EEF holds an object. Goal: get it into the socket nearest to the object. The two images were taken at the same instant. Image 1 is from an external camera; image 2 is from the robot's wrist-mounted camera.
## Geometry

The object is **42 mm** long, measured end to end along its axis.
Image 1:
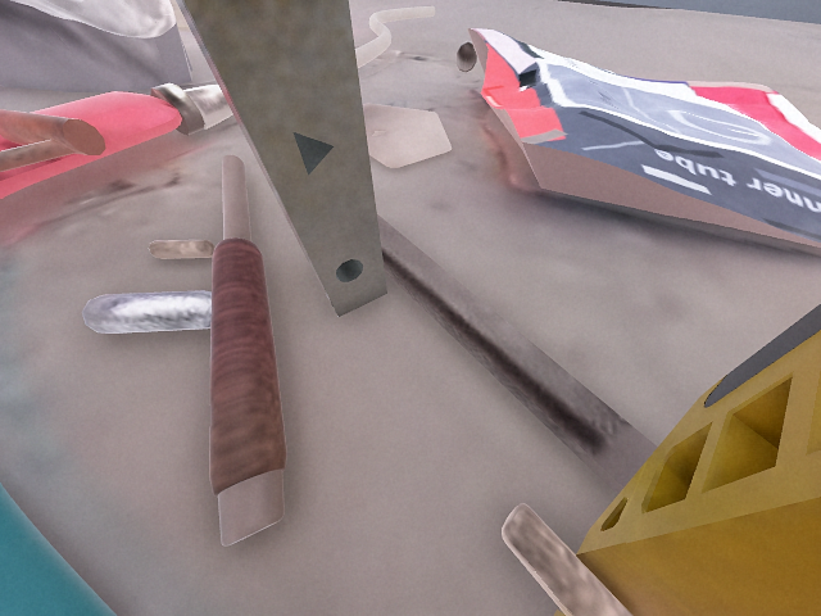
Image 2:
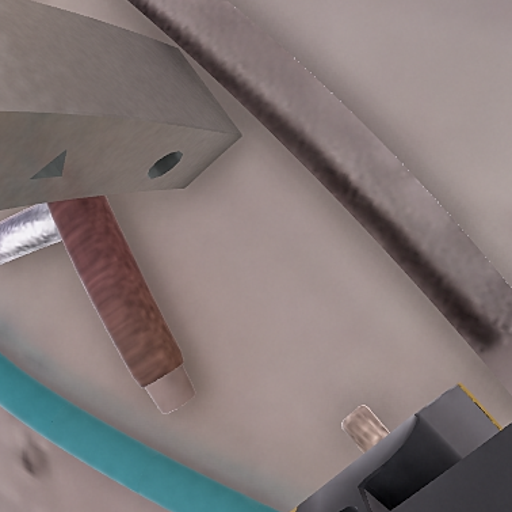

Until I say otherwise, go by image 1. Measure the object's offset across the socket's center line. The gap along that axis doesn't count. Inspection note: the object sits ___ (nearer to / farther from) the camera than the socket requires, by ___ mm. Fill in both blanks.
Farther from, 2.6 mm
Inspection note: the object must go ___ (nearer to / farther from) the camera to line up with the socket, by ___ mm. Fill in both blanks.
Nearer to, 2.6 mm
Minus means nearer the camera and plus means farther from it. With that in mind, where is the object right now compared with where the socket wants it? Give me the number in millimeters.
+2.6 mm
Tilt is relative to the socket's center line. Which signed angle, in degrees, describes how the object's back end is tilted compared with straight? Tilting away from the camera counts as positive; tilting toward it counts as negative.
-8°
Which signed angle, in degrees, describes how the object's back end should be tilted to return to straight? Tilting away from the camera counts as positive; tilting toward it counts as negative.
+8°
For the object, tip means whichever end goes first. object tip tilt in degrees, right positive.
-12
